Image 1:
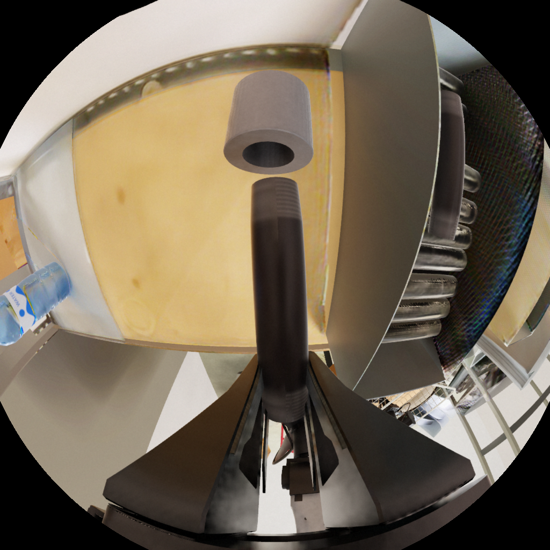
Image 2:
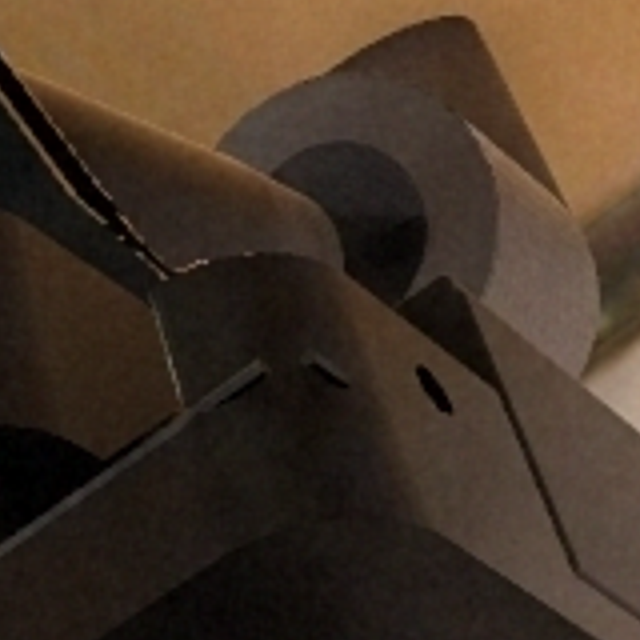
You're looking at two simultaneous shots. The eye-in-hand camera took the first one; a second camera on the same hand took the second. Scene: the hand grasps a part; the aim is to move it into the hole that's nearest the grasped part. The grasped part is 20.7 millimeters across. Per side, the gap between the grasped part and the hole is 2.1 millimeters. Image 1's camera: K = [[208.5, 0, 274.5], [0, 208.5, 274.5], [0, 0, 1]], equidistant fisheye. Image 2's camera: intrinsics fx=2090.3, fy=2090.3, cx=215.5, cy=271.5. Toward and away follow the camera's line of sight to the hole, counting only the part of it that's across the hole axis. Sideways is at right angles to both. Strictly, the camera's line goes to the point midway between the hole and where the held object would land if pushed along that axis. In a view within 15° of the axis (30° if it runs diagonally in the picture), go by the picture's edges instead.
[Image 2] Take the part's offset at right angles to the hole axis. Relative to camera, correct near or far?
Far
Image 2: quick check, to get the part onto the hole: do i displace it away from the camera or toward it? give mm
away from the camera, 5.3 mm
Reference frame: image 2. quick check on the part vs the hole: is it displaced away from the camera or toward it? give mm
toward the camera, 5.3 mm
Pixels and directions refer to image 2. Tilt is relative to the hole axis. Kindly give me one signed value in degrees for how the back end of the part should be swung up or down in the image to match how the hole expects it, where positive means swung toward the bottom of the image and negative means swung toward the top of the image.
-5°
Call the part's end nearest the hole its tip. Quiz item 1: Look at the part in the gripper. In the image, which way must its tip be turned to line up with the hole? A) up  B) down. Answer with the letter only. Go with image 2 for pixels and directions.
B
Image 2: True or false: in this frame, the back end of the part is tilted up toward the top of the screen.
False
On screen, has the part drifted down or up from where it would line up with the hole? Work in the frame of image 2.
Down
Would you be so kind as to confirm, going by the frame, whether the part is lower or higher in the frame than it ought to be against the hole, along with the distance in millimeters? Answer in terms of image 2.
Lower, 7.2 mm
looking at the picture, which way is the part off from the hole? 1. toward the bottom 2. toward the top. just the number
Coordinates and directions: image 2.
1
